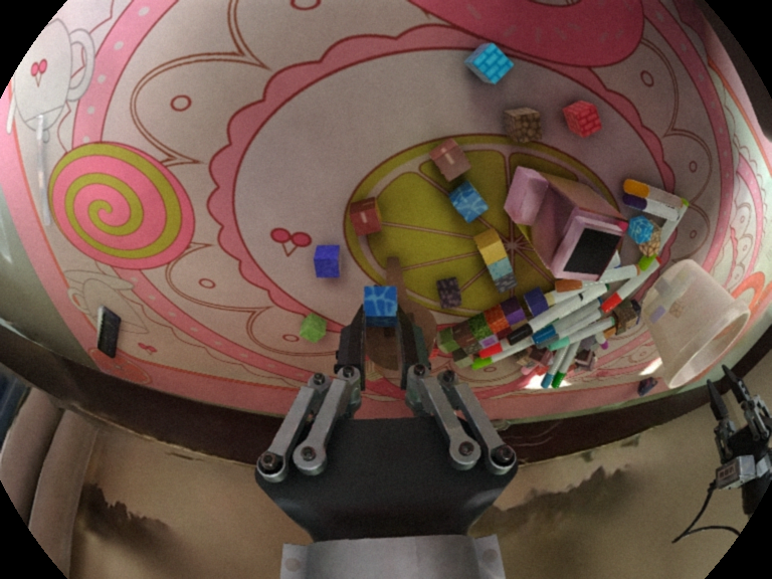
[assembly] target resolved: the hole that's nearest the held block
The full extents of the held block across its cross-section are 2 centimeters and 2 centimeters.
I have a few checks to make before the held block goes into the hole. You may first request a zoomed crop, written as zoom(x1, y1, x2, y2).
zoom(320, 250, 430, 360)
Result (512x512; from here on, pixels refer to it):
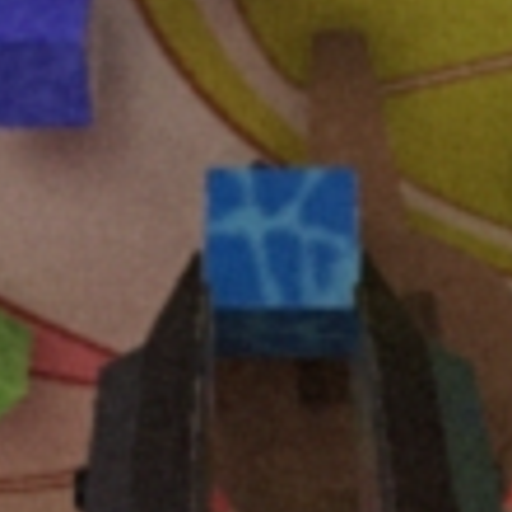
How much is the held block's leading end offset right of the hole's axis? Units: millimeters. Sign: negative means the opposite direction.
-13.4
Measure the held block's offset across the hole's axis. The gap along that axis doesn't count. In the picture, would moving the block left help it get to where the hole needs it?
No
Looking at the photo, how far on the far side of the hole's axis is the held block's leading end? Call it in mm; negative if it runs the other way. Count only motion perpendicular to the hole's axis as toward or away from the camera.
1.1
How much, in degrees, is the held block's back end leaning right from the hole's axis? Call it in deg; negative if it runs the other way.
2
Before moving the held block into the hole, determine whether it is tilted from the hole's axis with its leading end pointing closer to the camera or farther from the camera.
Farther
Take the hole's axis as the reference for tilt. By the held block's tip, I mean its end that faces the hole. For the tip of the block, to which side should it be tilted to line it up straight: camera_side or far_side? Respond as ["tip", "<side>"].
["tip", "camera_side"]
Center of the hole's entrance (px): (369, 347)
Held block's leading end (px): (278, 292)
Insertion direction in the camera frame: [-0.03, 0.73, 0.68]
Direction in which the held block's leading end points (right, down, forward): [-0.04, 0.43, 0.90]
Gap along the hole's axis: 9.6 mm
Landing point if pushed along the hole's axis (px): (278, 336)
